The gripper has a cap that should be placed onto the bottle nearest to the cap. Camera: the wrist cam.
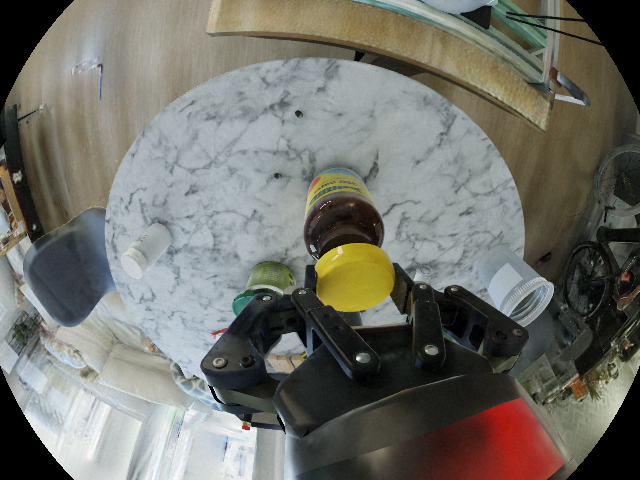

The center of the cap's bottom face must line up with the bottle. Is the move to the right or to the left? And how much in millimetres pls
Left, 1.9 mm
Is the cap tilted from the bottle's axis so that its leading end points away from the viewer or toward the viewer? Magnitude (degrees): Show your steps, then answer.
Leading end at [353, 273]
10 mm back along its center line: [355, 284]
If it were straight, that would be at [354, 283]
The difference has a component of 1.4 px away from the viewer
At about 1.09 px/mm, that's 1.4 / 1.09 = 1.3 mm
Its rear end leans asin(1.3 / 10) = 7° that way, so its leading end points toward the viewer
Answer: Toward, 7°
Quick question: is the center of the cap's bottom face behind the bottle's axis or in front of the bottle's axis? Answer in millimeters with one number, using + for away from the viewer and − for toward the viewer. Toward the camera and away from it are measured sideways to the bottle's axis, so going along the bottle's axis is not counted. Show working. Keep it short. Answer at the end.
Leading end at [353, 273], bottle at [348, 259]
Gap along the axis ≈ 30.4 mm
Pushed straight on, it lands at [348, 249]
Its miss has a component of 9.5 px toward the viewer
Scale that way ≈ 0.99 px/mm
Offset = 9.5 / 0.99 = 9.6 mm
Answer: -9.6
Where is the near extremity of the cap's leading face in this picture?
[348, 243]
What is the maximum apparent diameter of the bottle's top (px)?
59 px
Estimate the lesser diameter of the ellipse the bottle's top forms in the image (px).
47 px
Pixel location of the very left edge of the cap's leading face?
[313, 280]
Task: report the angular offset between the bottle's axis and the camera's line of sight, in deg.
37°
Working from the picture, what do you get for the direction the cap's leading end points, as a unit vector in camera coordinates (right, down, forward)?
[-0.03, -0.62, 0.78]
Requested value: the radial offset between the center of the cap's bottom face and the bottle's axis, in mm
9.7 mm
